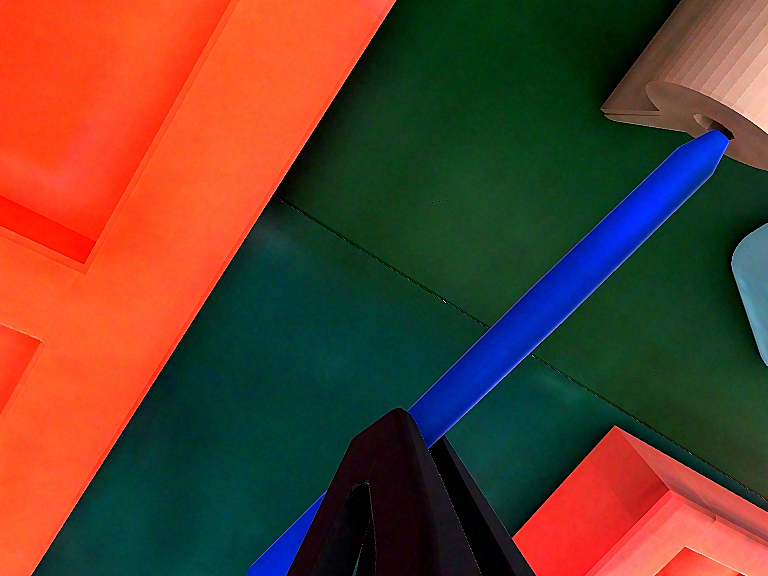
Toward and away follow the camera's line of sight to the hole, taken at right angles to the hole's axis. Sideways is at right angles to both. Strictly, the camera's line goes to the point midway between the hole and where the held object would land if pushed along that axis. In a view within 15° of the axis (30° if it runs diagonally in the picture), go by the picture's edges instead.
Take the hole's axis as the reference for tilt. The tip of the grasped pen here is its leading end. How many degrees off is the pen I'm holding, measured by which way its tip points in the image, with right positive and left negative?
7.0°
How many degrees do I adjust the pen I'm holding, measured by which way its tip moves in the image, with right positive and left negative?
-7.0°
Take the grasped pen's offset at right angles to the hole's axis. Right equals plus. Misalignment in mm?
2 mm
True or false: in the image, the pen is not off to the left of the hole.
True
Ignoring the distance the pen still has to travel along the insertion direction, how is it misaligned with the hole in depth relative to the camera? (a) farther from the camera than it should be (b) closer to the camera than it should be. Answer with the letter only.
b
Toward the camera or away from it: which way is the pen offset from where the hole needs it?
Toward
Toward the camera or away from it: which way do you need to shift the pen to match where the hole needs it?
Away
